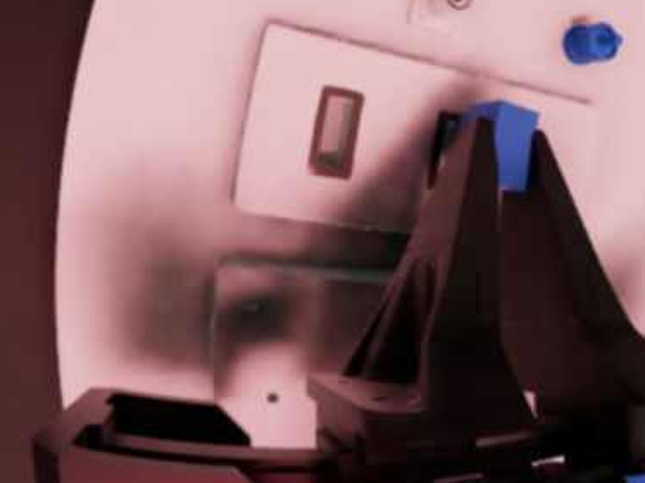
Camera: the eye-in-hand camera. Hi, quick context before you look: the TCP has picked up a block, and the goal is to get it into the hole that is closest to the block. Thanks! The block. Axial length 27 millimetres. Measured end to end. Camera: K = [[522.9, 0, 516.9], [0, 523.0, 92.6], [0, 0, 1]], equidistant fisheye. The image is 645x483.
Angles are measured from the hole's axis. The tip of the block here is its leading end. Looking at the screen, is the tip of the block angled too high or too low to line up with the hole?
Too low

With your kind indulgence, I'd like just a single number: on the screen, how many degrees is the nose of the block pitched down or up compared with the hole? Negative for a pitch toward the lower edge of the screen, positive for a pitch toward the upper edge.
-5°
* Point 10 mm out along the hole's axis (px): (471, 156)
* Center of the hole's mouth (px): (456, 153)
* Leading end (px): (462, 147)
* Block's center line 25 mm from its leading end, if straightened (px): (506, 154)
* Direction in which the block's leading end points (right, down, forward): [-0.56, 0.10, 0.82]
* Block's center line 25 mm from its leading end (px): (508, 146)
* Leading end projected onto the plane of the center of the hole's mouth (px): (457, 146)

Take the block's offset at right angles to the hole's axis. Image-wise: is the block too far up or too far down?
Too far up

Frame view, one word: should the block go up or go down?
down
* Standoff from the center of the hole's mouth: 3.2 mm
